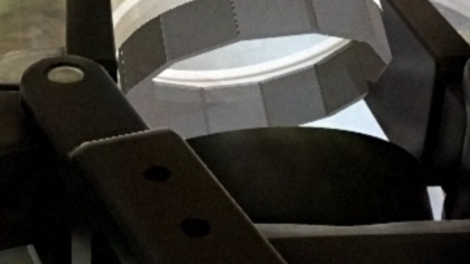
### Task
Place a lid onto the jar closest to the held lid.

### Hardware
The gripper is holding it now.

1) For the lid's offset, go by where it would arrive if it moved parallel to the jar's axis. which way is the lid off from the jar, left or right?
left
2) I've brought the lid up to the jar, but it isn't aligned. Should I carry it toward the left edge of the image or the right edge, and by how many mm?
The right edge, 4 mm
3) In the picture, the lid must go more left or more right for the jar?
More right
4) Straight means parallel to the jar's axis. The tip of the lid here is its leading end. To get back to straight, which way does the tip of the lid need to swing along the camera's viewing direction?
Toward the camera
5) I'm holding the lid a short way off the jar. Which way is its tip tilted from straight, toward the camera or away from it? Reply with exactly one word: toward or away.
away
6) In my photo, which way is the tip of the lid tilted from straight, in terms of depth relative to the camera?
Away from the camera
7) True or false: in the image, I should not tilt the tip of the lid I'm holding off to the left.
False
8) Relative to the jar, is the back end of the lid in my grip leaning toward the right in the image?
No
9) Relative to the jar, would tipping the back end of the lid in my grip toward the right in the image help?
Yes
